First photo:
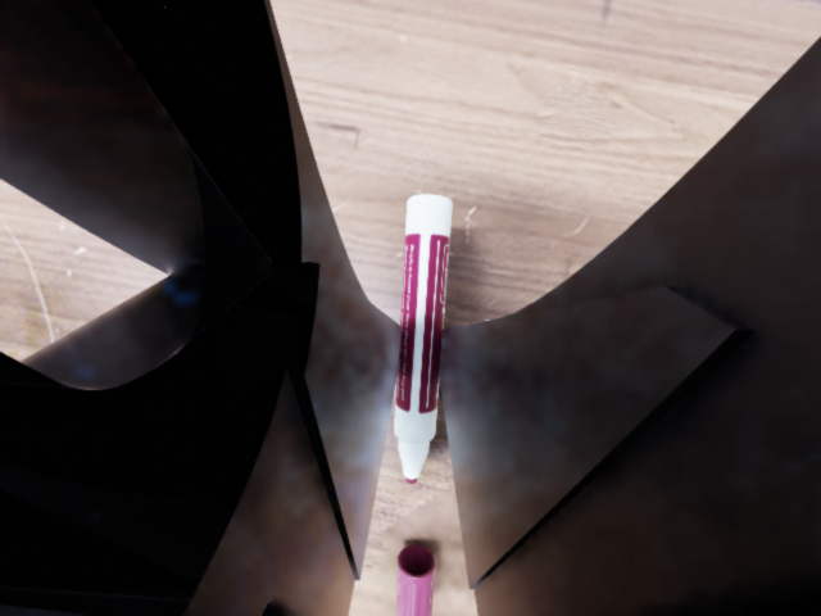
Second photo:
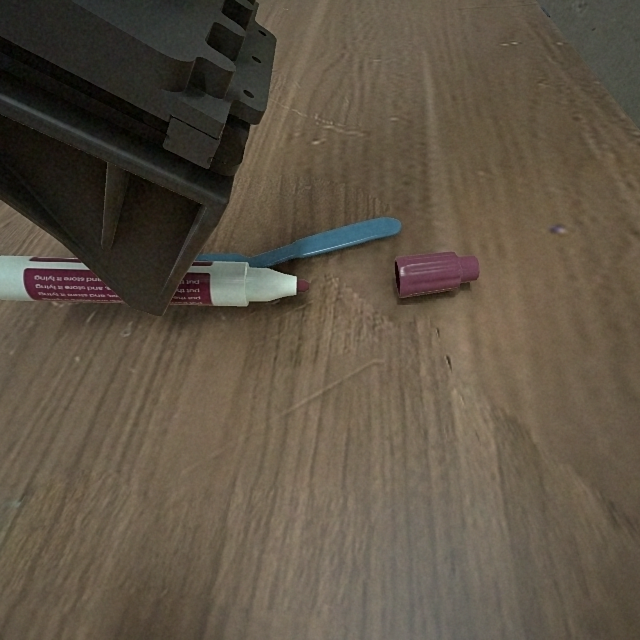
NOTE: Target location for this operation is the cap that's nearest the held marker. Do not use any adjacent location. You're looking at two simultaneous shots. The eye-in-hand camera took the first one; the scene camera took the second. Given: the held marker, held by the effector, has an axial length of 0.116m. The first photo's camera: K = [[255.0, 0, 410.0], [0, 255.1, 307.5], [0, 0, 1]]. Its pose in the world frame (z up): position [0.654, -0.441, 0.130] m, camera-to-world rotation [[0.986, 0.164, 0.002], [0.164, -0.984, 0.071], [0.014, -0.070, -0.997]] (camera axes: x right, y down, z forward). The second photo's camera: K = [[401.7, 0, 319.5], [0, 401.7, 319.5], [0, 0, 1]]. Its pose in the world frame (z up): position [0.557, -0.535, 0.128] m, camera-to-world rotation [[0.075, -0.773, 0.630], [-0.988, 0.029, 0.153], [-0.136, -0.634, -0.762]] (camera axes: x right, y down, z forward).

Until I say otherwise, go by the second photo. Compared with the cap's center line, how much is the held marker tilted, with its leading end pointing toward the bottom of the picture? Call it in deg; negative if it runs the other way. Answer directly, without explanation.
9
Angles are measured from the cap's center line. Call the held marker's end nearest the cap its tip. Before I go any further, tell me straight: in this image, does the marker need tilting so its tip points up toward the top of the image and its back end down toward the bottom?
Yes
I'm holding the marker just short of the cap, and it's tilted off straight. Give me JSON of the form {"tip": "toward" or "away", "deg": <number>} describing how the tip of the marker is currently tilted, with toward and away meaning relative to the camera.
{"tip": "away", "deg": 9}
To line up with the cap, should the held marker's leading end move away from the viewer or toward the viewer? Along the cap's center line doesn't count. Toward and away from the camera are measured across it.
away
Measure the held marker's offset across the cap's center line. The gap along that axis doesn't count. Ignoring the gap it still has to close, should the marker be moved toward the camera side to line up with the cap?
No
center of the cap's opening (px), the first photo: (416, 559)
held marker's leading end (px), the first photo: (411, 482)
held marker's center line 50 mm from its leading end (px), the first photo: (418, 371)
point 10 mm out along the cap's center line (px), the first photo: (417, 535)
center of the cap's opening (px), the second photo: (397, 277)
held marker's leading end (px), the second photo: (308, 286)
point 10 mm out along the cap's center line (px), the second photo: (373, 280)
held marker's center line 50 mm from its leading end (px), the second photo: (180, 282)
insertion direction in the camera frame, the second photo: [0.99, -0.12, -0.09]
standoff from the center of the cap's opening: 36 mm
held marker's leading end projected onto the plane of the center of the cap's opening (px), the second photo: (399, 274)
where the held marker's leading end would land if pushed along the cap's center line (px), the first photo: (406, 572)
